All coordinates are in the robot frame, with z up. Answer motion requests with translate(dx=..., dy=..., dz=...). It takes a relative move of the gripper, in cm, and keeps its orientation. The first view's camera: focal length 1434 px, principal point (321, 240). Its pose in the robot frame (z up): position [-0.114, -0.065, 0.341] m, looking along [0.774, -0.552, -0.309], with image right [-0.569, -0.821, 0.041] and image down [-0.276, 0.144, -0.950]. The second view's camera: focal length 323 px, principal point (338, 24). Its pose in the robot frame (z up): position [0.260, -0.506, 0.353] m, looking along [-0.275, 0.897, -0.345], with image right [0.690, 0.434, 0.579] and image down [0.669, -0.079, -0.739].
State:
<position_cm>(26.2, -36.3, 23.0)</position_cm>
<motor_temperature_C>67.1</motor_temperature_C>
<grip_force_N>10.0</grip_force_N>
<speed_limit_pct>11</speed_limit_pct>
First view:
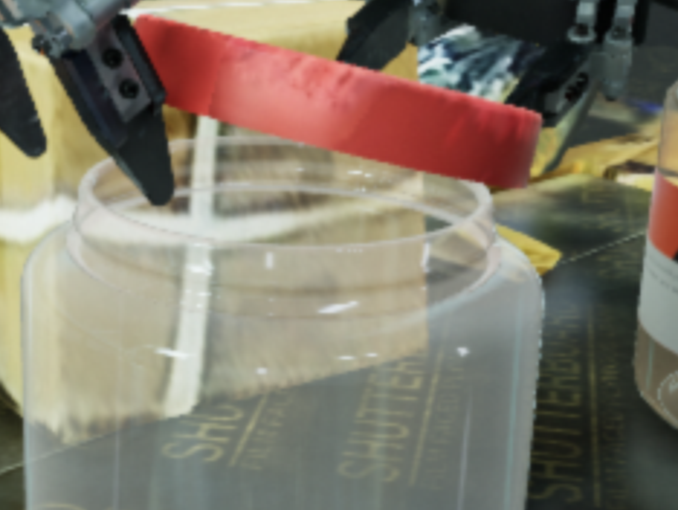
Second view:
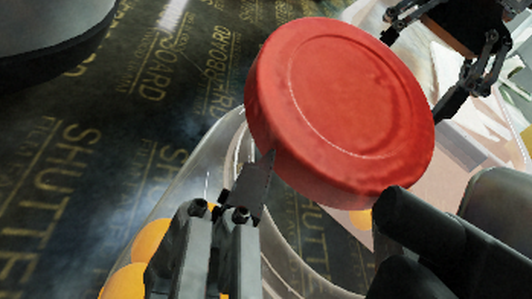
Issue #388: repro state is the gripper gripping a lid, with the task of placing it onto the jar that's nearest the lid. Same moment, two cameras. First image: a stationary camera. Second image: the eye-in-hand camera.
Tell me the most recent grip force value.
10.0 N
